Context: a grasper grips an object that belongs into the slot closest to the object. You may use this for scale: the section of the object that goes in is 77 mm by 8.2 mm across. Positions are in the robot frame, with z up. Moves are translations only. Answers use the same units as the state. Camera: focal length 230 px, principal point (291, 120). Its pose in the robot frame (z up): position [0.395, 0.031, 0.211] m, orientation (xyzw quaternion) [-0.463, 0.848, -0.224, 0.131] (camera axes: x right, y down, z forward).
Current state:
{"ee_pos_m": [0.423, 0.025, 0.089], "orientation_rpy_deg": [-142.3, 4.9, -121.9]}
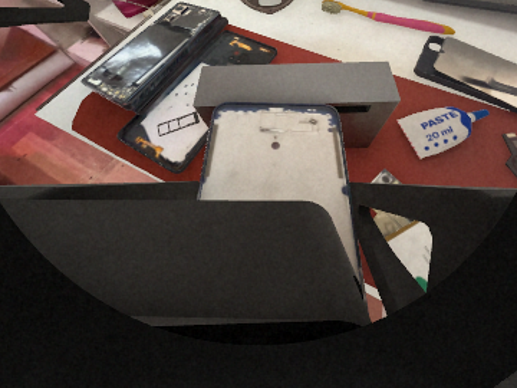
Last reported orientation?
[-142.3, 4.9, -121.9]
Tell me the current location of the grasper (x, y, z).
[0.423, 0.025, 0.089]
